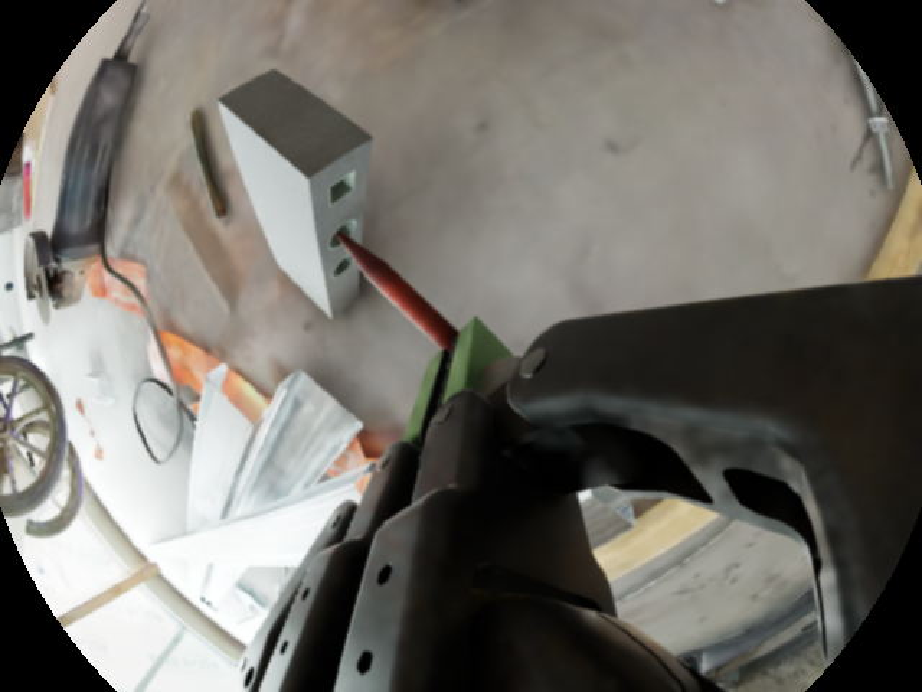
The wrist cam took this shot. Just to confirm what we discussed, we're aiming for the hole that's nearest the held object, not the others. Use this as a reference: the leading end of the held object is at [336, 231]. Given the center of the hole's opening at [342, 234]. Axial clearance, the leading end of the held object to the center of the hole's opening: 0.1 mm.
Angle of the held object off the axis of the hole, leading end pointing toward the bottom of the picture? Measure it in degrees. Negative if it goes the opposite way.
-1
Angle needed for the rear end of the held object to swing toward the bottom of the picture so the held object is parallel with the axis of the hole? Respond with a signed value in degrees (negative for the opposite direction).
-1
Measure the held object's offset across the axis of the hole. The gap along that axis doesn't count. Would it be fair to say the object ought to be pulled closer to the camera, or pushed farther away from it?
pushed
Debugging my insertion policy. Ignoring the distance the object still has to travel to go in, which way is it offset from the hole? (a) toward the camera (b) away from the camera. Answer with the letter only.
a
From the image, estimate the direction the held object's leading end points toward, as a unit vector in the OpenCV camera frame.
[-0.72, -0.69, -0.10]
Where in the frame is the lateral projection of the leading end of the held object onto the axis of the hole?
[342, 234]
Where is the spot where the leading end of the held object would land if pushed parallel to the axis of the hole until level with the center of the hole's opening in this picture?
[336, 231]
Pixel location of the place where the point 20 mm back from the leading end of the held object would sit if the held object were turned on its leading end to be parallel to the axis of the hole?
[383, 275]
